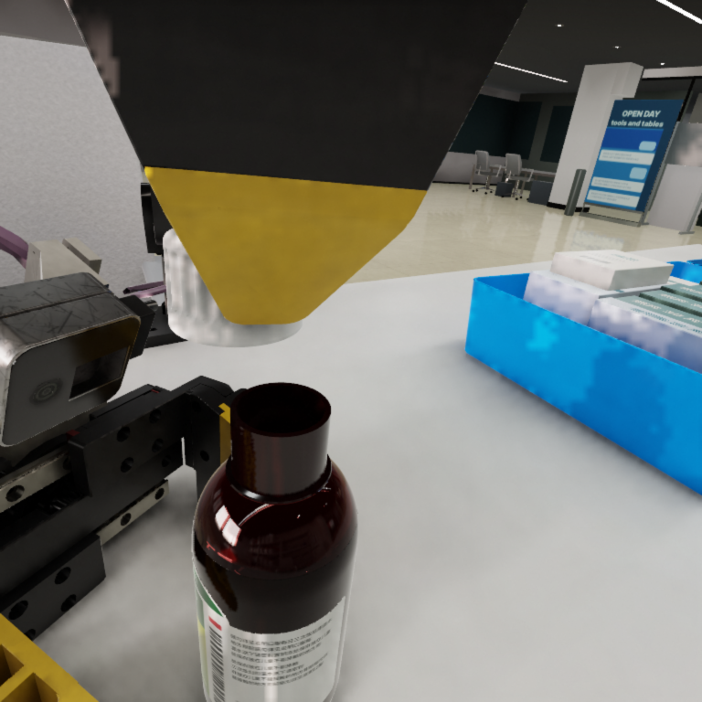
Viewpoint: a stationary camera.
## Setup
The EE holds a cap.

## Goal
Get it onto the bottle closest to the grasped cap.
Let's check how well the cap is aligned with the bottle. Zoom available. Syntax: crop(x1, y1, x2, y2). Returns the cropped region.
crop(60, 200, 400, 540)
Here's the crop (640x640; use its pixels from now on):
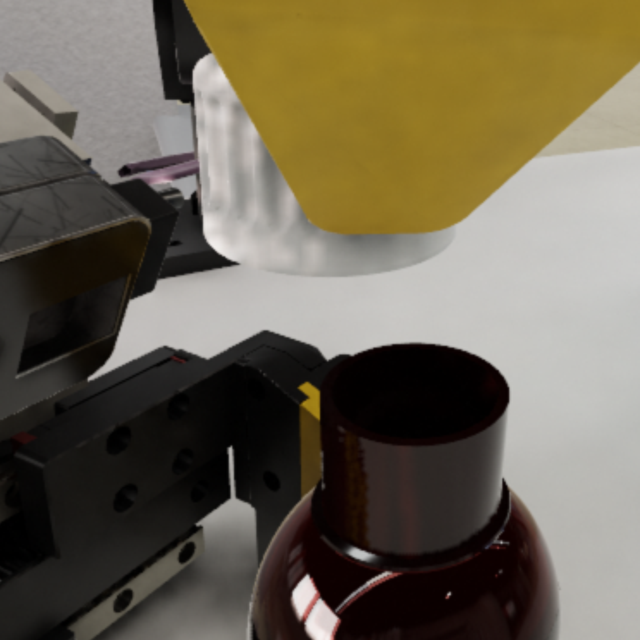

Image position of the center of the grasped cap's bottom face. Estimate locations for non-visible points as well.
[334, 226]

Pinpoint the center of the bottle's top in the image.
[416, 389]

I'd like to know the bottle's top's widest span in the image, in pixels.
191 px

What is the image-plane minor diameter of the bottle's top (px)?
103 px

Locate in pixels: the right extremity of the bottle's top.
[510, 388]

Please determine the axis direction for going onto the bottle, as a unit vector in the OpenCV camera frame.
[-0.09, 0.90, 0.43]

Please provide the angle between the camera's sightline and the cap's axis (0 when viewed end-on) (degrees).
68°

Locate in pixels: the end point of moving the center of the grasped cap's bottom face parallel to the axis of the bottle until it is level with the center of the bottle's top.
[337, 388]

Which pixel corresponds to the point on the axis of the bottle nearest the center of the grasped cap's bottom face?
[421, 230]

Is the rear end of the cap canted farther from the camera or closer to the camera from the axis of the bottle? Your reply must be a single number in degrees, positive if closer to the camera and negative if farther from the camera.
-1

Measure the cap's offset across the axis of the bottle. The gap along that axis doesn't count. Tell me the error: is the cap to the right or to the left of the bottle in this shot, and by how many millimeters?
To the left, 10.6 millimeters

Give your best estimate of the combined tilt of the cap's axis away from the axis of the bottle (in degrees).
1°
